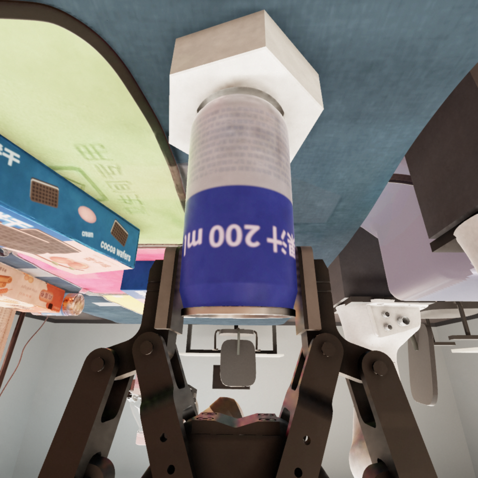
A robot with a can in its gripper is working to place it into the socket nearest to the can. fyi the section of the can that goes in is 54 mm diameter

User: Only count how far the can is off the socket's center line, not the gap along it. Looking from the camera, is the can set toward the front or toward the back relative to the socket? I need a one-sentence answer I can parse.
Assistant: It is set toward the front.
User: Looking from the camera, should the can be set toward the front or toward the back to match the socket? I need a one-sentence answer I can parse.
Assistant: It should be set toward the back.
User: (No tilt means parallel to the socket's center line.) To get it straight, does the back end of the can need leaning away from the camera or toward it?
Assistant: Toward the camera
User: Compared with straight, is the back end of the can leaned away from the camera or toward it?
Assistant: Away from the camera
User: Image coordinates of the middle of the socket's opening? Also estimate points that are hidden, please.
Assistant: (240, 128)
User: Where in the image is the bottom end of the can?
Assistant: (239, 125)
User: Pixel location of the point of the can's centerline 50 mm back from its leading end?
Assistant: (238, 207)
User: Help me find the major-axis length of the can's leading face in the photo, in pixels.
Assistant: 85 px
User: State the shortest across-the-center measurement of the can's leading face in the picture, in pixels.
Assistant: 58 px
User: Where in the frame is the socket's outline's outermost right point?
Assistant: (286, 129)
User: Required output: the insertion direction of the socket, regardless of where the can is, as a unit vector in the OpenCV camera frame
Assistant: [0.01, -0.91, 0.41]
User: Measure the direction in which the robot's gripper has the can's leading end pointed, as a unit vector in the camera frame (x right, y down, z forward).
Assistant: [0.01, -0.95, 0.30]
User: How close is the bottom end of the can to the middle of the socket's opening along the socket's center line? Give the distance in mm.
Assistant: 5.8 mm
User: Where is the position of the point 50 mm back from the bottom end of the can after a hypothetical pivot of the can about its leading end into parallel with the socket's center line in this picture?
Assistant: (238, 201)
